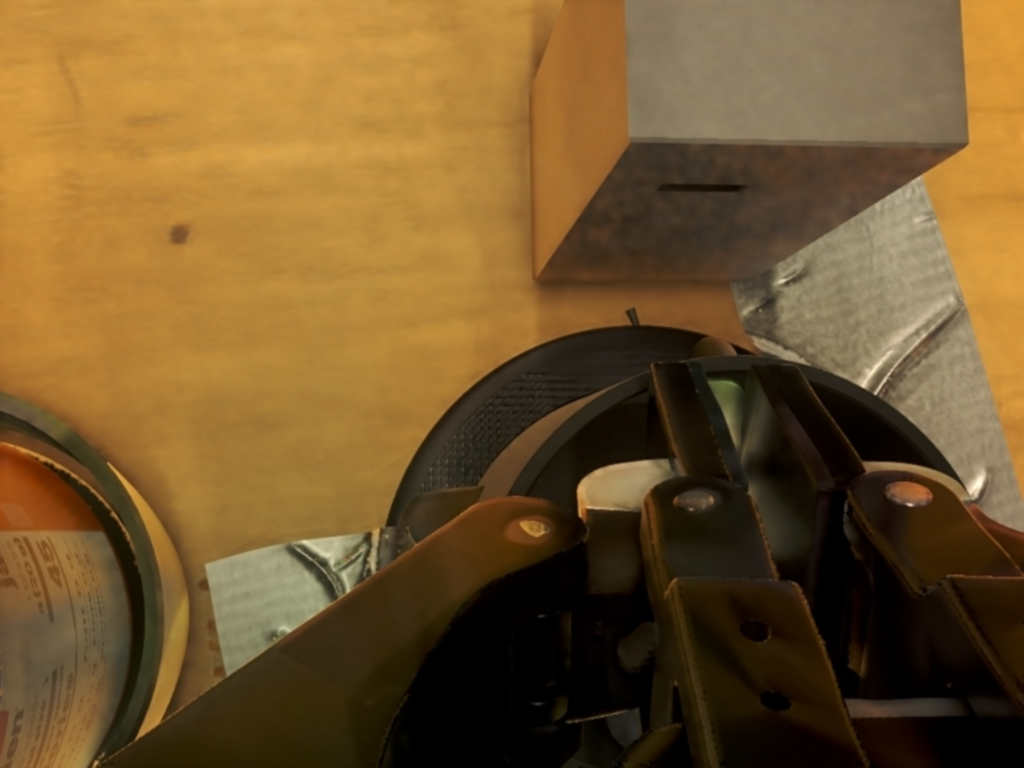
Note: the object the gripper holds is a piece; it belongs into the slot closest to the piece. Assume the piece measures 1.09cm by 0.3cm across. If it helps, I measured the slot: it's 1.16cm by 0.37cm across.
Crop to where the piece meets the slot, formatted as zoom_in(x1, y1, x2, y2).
zoom_in(540, 150, 830, 440)
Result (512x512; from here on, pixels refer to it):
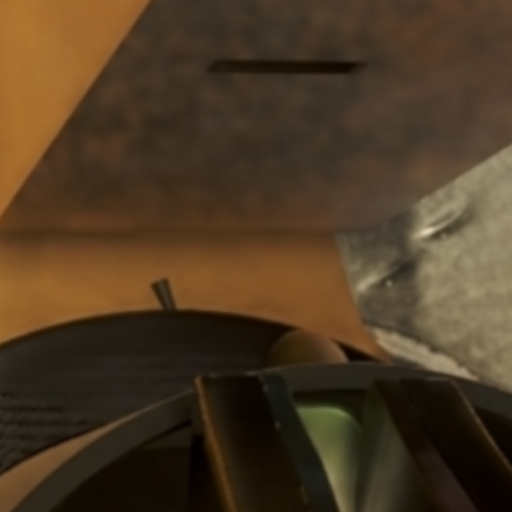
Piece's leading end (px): x=305, y=404
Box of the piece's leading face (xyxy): [249, 400, 362, 407]
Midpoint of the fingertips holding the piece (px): x=311, y=490
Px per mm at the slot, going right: 12.2
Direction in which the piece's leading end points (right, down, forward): [-0.01, -0.99, 0.10]
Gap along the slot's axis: 27.9 mm
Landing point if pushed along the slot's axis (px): x=293, y=77

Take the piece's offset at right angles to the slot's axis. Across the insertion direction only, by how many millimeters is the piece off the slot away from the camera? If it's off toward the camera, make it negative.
+3.4 mm

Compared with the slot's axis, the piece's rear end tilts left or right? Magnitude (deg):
0.4° left

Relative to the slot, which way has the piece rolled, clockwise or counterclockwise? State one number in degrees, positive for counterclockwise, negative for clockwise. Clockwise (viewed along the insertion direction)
+14.3

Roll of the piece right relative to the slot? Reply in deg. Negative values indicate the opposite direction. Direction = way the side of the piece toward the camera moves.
-14.3

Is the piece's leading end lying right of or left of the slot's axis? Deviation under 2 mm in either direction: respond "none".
none

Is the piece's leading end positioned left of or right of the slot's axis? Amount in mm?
0.5 mm right
